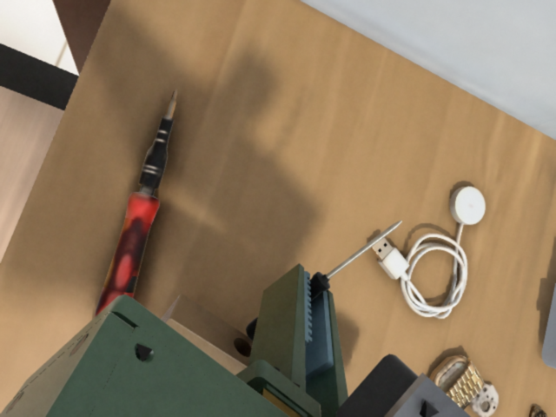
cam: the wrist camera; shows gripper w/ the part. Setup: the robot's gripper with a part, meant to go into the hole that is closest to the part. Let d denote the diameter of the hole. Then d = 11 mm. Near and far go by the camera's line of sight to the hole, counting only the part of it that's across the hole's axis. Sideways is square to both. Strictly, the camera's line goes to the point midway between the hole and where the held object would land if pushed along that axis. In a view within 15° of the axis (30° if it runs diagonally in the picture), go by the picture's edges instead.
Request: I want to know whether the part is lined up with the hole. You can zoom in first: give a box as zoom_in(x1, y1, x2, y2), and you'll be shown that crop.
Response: zoom_in(210, 290, 310, 390)
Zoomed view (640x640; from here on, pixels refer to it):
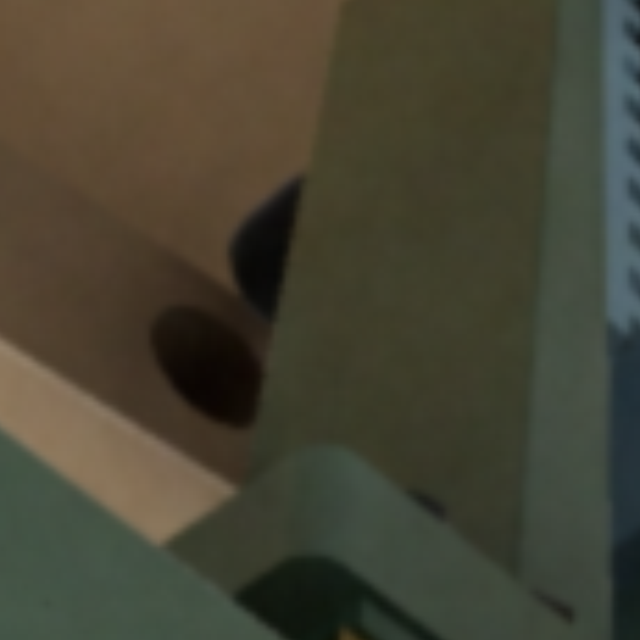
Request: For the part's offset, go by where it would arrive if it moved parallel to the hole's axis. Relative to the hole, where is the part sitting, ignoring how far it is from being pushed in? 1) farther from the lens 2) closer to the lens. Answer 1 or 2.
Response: 1
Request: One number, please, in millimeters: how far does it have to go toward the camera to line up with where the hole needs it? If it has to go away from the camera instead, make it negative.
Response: +9.4 mm
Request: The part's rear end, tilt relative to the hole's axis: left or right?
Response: right
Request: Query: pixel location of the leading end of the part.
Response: (262, 285)
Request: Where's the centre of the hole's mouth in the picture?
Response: (211, 365)
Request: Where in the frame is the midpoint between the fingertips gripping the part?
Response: (560, 22)
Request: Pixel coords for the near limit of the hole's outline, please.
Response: (182, 398)
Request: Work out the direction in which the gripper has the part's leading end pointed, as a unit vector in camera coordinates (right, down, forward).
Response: [-0.72, 0.62, 0.32]
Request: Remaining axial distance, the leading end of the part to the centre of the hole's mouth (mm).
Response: 2.1 mm
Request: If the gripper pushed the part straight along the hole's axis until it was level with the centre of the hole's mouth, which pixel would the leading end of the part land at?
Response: (246, 303)
